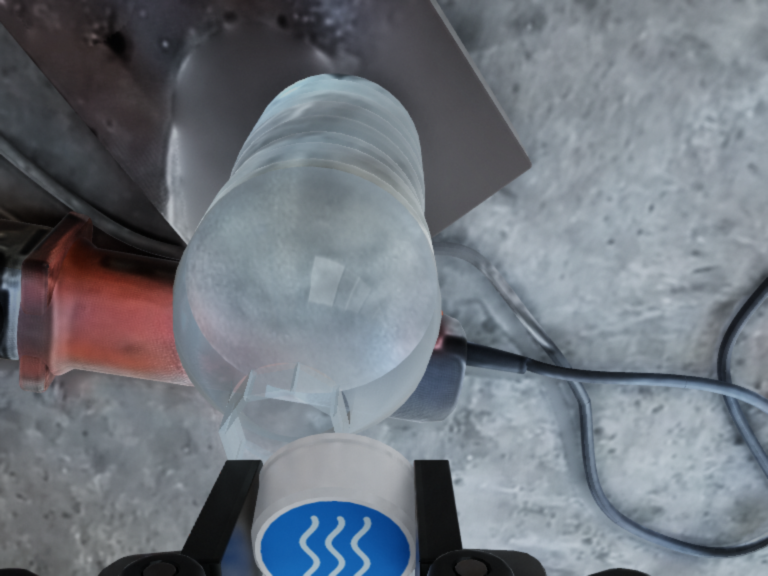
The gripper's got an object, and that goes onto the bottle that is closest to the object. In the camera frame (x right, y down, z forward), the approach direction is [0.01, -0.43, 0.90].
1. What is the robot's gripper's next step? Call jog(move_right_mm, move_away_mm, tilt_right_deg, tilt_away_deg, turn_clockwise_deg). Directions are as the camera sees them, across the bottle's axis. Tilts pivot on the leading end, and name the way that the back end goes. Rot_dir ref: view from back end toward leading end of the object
jog(-12.2, -1.8, -1, -8, 0)
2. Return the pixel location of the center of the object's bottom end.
(339, 494)
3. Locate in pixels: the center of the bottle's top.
(283, 442)
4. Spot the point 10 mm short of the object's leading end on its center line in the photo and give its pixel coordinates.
(335, 535)
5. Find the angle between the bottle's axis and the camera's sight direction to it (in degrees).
36 degrees
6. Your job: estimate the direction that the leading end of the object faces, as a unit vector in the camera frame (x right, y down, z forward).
[0.01, -0.54, 0.84]
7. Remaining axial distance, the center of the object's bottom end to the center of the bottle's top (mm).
11.4 mm
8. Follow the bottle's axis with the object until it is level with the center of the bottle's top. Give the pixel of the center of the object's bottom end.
(342, 457)
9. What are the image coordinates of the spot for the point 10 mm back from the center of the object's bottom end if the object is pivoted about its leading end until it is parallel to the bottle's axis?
(335, 529)
